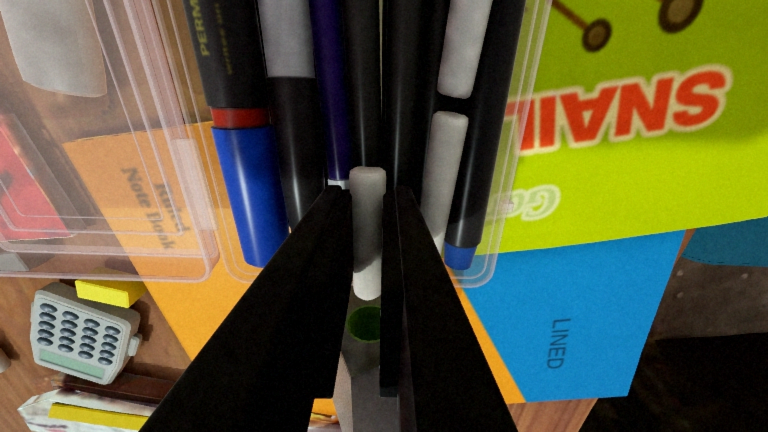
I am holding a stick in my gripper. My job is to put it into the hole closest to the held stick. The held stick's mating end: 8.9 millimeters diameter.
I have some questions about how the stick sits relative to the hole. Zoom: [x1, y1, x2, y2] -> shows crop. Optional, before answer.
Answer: [260, 160, 500, 400]
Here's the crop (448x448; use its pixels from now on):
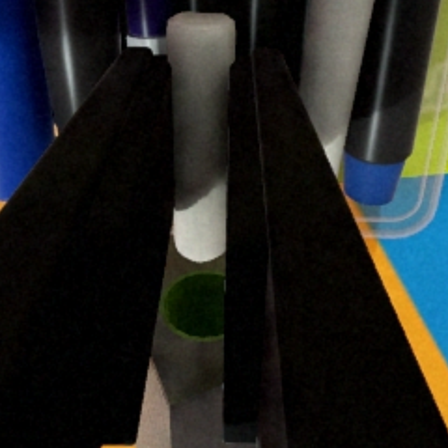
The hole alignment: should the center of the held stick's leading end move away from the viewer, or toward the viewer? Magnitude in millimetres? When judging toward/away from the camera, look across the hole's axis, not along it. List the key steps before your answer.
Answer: Leading end at [202, 247], hole at [205, 303]
Gap along the axis ≈ 11.1 mm
Pushed straight in, it lands at [202, 301]
Its miss has a component of 2.0 px away from the viewer
Scale that way ≈ 4.62 px/mm
Offset = 2.0 / 4.62 = 0.4 mm
=> 0.4 mm toward
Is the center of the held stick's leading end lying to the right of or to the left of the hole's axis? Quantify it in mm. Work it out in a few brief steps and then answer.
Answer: Leading end at [202, 247], hole at [205, 303]
Gap along the axis ≈ 11.1 mm
Pushed straight in, it lands at [202, 301]
Its miss has a component of 3.6 px to the left
Scale that way ≈ 6.09 px/mm
Offset = 3.6 / 6.09 = 0.6 mm
=> 0.6 mm left
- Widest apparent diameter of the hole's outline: 83 px
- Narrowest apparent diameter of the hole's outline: 63 px
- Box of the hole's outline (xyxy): [164, 273, 247, 337]
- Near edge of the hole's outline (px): [206, 337]
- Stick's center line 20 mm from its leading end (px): [201, 130]
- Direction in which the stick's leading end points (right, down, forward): [-0.02, 0.93, 0.37]
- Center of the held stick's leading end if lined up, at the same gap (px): [205, 249]
